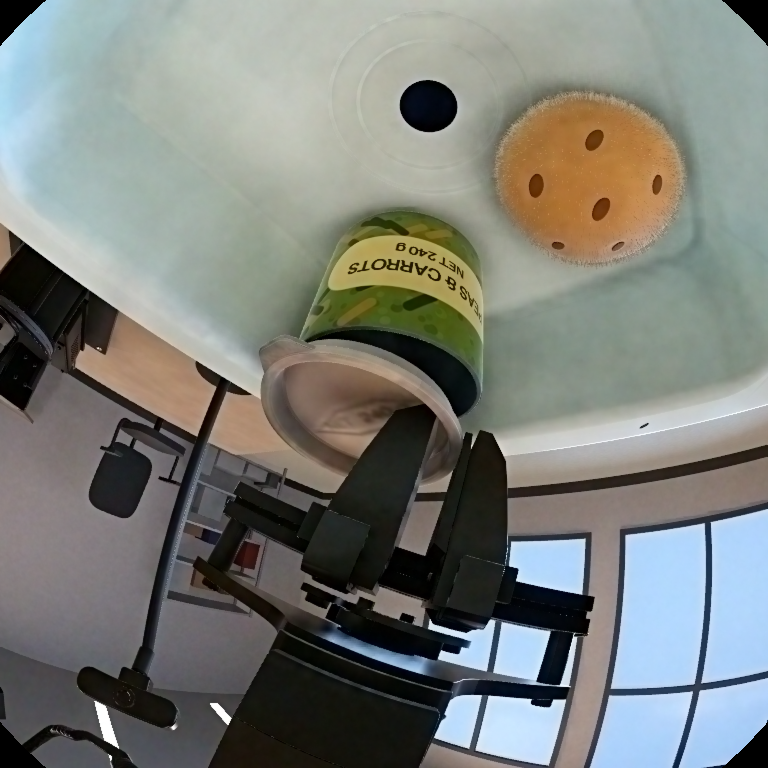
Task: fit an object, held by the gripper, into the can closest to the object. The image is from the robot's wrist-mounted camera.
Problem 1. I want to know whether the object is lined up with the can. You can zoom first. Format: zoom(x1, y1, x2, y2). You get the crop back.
zoom(190, 150, 590, 550)
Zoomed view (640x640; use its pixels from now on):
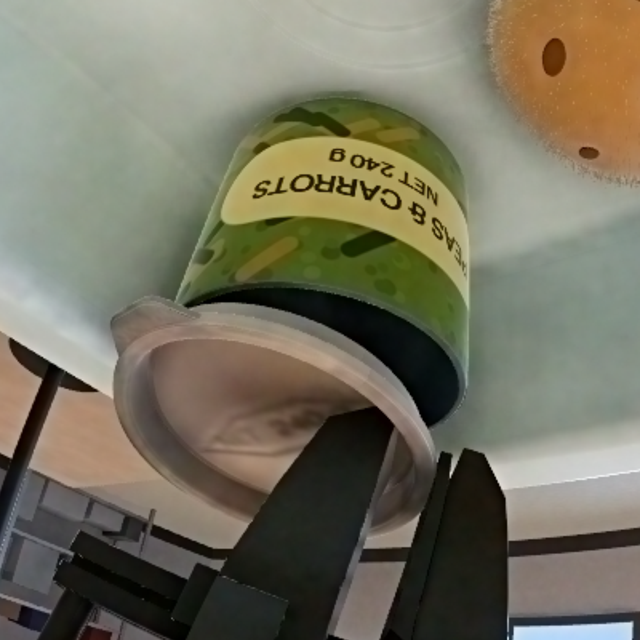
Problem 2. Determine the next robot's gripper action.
Tilt the object's rear end 7° right and 11° to the far side, pivoting on its leading end. Move the object 5.0 mm right. Then slide it straight in.
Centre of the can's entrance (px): (311, 381)
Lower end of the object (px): (278, 418)
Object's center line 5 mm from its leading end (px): (270, 437)
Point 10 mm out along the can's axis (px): (302, 425)
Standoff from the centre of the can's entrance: 9.5 mm
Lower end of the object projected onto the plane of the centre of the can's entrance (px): (287, 376)
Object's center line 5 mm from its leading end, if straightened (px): (273, 441)
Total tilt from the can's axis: 13°
